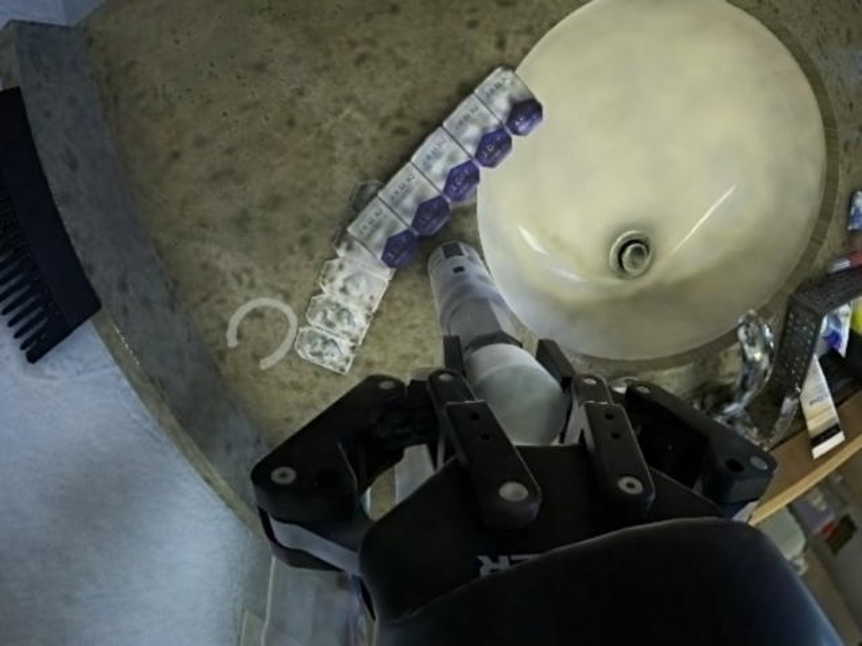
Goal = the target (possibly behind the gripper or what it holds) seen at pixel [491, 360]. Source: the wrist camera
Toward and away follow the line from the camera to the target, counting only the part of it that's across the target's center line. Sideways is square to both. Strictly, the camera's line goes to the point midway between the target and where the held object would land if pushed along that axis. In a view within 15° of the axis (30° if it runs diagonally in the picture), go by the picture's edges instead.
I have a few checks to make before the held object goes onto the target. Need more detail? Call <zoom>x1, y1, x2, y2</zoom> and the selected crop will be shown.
<zoom>380, 280, 590, 490</zoom>
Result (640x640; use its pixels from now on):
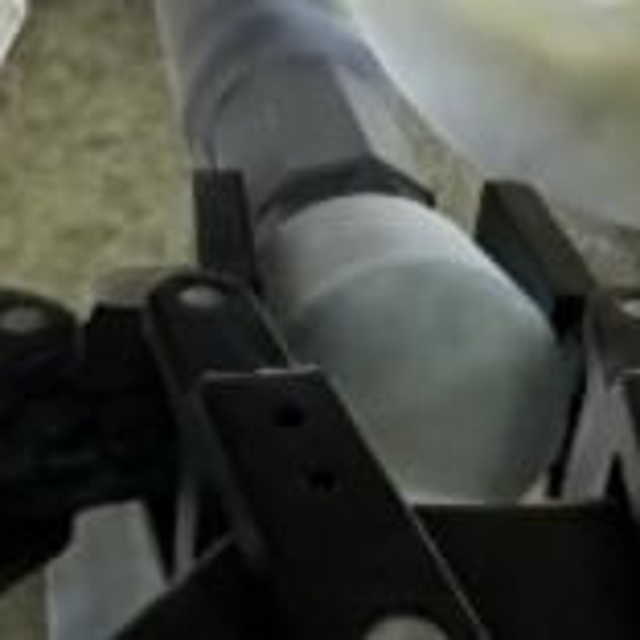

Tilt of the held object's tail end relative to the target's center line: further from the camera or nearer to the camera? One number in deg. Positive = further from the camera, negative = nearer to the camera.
-21

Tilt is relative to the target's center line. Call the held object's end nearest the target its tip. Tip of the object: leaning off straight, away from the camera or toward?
Away

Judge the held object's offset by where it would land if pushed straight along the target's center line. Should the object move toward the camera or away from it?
toward

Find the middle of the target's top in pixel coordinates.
[341, 246]

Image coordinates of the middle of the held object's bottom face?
[363, 316]

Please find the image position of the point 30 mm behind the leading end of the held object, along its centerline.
[404, 393]

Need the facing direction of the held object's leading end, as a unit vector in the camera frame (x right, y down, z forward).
[0.01, -0.14, 0.99]

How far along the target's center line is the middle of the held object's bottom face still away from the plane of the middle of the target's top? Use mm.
14 mm

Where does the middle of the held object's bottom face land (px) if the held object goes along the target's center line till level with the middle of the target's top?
[341, 259]

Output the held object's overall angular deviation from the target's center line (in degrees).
21°
